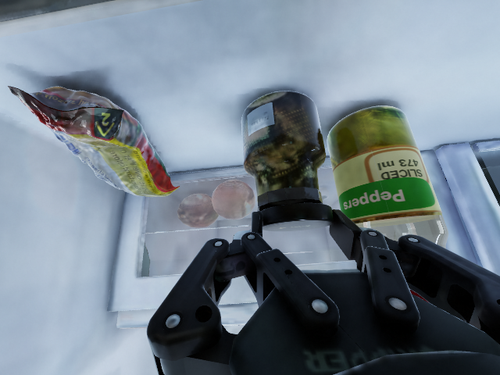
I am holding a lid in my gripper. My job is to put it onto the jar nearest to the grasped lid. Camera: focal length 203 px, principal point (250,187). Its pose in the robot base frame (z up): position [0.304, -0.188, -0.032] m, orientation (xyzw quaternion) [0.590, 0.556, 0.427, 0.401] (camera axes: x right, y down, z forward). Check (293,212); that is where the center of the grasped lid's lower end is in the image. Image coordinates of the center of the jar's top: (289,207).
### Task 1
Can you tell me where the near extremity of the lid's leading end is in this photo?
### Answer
(292,203)
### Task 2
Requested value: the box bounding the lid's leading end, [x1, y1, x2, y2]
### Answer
[257, 202, 331, 219]
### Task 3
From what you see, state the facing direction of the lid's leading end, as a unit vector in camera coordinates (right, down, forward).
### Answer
[-0.04, -0.94, 0.33]
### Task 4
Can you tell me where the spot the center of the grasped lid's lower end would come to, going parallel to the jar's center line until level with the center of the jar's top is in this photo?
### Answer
(293,207)
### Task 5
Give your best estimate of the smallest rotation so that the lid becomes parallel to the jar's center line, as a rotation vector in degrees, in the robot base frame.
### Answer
[-1, 1, 0]
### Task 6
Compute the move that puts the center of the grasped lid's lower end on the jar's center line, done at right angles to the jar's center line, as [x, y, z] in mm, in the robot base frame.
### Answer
[-3.3, -3.9, 0.0]
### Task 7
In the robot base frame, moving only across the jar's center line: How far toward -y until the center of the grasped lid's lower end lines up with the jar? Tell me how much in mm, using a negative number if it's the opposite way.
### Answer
4
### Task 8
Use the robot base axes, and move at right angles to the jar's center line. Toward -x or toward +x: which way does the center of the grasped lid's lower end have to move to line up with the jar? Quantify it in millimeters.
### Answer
Unclear from this view: somewhere between 12 mm -x and 1 mm +x. A closer look or another angle would help.
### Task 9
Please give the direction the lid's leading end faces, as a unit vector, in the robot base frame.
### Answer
[0.02, 0.02, -1.00]
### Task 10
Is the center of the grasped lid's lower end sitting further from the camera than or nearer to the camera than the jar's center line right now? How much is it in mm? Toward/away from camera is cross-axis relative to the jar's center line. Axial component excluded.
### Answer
Can't tell exactly from this view: somewhere between 8 mm nearer and 8 mm further. A closer look or another angle would help.
